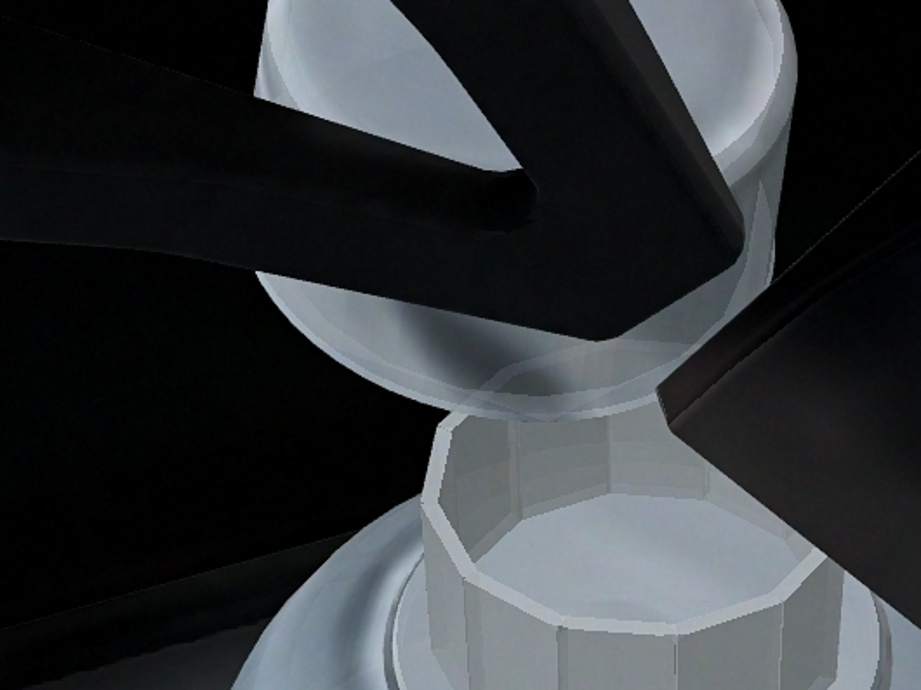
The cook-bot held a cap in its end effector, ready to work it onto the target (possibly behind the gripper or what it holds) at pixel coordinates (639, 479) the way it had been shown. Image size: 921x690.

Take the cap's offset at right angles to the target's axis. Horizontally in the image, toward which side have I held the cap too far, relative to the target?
The left.

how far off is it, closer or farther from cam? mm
farther, 6.0 mm

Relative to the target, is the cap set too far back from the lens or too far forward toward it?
Too far back from the lens, 6.0 mm.

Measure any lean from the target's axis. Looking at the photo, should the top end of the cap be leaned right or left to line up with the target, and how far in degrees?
Left, 8°

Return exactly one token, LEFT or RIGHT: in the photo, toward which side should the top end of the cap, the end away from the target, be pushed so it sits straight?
LEFT

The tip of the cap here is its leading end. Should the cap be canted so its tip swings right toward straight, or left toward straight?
Right

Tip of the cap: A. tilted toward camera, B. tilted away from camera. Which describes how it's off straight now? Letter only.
B
